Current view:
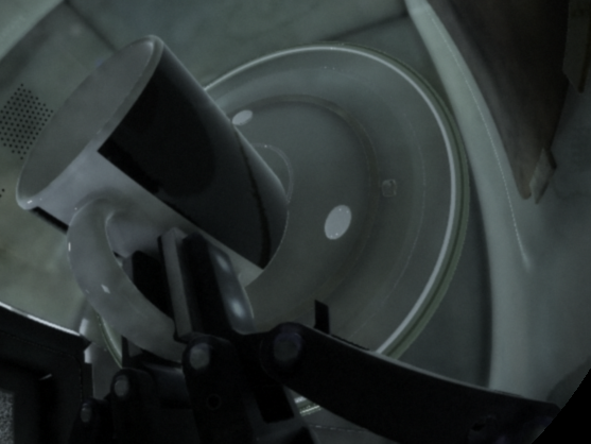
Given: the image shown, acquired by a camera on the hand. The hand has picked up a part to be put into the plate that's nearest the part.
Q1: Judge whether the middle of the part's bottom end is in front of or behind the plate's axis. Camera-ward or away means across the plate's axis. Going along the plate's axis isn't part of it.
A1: in front
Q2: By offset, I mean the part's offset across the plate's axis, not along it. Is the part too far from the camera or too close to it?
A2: Too close to the camera, by 25.6 mm.
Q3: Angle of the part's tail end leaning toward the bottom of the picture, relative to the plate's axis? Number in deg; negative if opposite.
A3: -1
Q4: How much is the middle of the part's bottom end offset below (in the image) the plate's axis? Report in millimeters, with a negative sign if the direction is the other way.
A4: 20.6
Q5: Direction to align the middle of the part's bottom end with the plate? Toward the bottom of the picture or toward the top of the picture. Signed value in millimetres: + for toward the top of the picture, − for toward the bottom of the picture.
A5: 20.6
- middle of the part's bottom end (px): (219, 226)
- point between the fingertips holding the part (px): (167, 256)
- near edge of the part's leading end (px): (267, 268)
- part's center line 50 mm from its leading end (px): (156, 177)
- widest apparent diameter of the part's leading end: 147 px
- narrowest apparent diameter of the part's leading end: 109 px
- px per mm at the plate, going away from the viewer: 1.1
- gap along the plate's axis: 8.4 mm
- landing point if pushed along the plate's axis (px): (228, 232)
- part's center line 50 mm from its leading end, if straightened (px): (154, 178)
